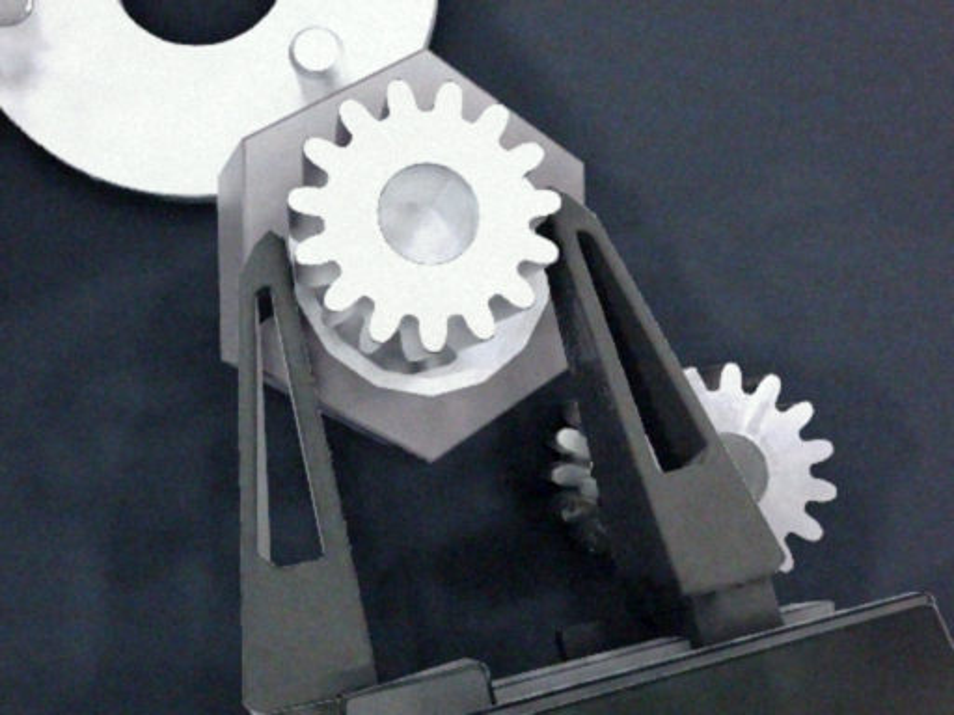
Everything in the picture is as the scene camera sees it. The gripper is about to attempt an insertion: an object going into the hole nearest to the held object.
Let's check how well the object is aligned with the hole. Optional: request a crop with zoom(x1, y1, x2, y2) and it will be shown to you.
zoom(70, 0, 580, 510)
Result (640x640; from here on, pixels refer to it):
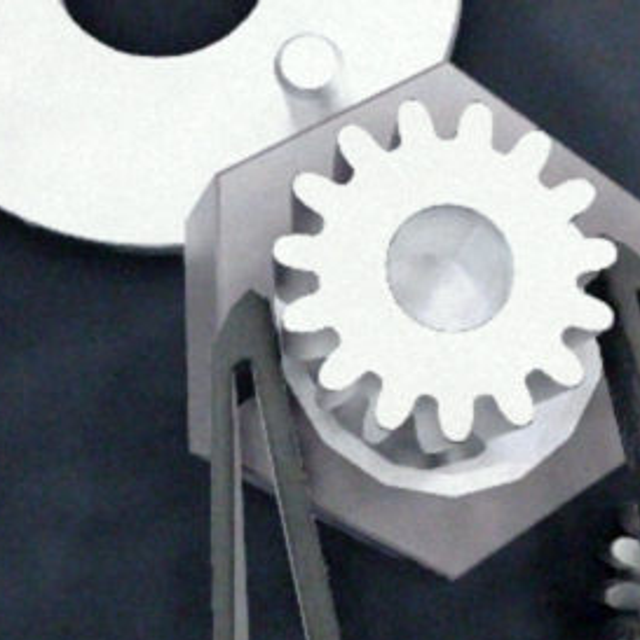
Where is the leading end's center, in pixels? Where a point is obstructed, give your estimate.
(426, 306)
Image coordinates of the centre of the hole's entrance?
(451, 321)
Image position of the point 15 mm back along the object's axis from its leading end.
(439, 285)
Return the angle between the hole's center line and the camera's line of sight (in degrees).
20
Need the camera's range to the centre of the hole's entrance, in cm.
16.3 cm
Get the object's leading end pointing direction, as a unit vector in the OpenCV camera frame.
[-0.19, 0.05, 0.98]
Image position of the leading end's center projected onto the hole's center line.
(467, 317)
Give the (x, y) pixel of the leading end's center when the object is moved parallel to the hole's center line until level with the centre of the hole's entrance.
(411, 311)
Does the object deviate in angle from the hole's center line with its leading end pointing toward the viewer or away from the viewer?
Away
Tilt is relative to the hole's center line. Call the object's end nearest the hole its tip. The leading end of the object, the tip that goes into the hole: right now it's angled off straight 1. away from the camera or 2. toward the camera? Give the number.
1
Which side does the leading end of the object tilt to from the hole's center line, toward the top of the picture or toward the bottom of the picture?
Down
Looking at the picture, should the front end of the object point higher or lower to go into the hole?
higher
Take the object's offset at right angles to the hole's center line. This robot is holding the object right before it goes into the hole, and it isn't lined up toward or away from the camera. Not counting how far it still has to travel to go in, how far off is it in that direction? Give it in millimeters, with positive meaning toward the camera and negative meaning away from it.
+6 mm
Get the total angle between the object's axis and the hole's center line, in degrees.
12
